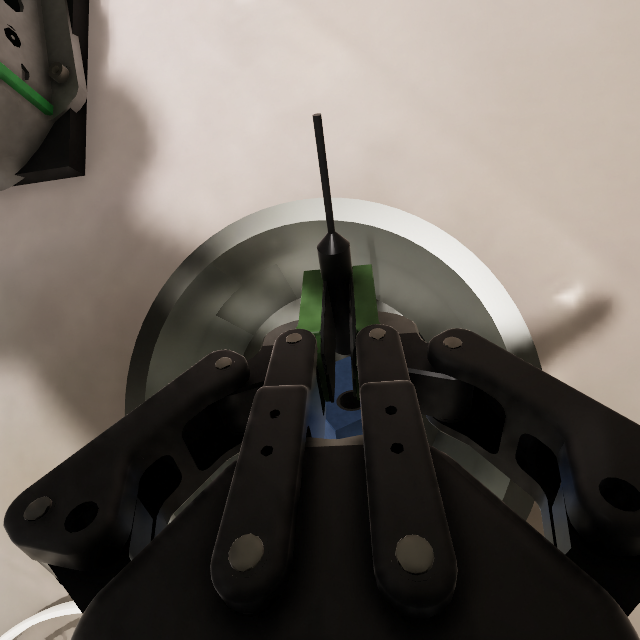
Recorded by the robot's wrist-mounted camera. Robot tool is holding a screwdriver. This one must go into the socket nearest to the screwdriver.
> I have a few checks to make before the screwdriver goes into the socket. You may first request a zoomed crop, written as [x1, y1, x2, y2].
[270, 230, 470, 430]
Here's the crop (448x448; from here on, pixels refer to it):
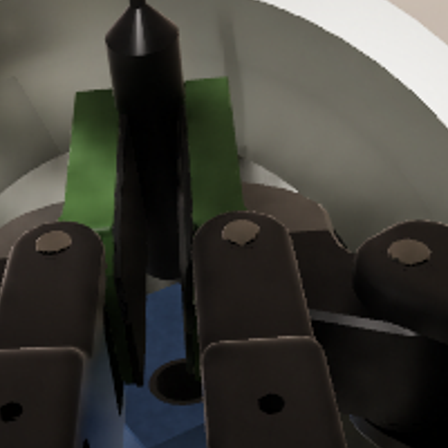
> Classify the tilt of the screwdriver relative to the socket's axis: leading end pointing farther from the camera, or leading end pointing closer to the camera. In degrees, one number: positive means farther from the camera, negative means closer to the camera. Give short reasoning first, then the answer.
If it were straight, the screwdriver would be seen about 59° from end-on
It's seen about 44° from end-on
Its back end leans 59 - 44 = 15° closer to the camera, so its leading end points farther from the camera
Final answer: 15
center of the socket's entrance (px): (185,380)
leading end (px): (171,268)
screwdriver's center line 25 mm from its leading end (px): (158,164)
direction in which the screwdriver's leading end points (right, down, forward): [0.13, 0.74, 0.66]
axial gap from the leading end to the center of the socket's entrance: 26.2 mm
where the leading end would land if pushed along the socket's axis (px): (185,382)
